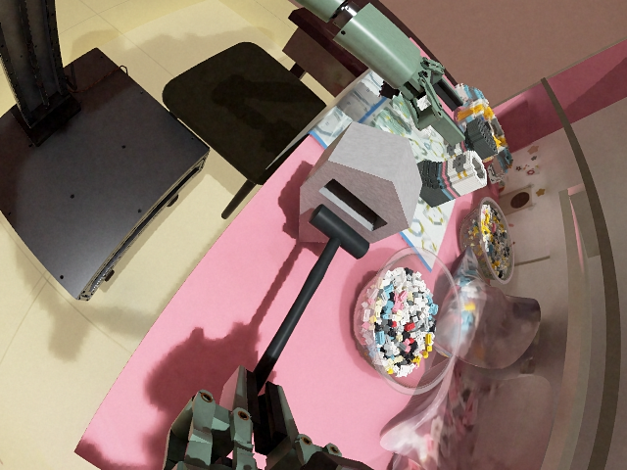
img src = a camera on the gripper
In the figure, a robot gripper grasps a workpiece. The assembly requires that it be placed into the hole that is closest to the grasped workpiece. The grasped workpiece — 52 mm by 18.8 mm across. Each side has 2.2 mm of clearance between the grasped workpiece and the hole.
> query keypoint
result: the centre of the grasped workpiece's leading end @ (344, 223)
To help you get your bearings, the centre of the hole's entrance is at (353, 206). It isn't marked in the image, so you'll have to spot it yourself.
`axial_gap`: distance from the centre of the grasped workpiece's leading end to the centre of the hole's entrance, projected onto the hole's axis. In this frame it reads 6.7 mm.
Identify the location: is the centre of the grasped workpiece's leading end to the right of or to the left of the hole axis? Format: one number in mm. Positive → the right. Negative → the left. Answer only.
-0.8
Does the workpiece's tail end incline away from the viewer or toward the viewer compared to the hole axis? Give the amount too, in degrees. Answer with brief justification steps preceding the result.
Leading end at (344, 223)
50 mm back along its center line: (316, 275)
If it were straight, that would be at (319, 274)
The difference has a component of 1.7 px away from the viewer
At about 0.51 px/mm, that's 1.7 / 0.51 = 3.3 mm
Its tail end leans asin(3.3 / 50) = 4° that way, so its leading end points toward the viewer
So: Away, 4°
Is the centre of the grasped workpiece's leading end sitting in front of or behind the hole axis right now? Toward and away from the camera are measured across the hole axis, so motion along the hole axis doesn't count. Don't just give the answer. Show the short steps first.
Leading end at (344, 223), hole at (353, 206)
Gap along the axis ≈ 6.7 mm
Pushed straight in, it lands at (347, 217)
Its miss has a component of 12.2 px away from the viewer
Scale that way ≈ 0.74 px/mm
Offset = 12.2 / 0.74 = 16.5 mm
So: Behind
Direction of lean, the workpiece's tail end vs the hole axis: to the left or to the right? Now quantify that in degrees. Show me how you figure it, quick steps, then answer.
Leading end at (344, 223)
50 mm back along its center line: (316, 275)
If it were straight, that would be at (319, 274)
The difference has a component of 2.8 px to the left
At about 1.36 px/mm, that's 2.8 / 1.36 = 2.1 mm
Its tail end leans asin(2.1 / 50) = 2° that way, so its leading end points to the right
So: Left, 2°
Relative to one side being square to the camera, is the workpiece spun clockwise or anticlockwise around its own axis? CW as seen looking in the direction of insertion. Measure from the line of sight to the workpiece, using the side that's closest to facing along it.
Clockwise
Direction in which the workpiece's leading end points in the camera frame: [0.46, -0.78, 0.42]
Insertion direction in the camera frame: [0.42, -0.77, 0.48]
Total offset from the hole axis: 16.6 mm
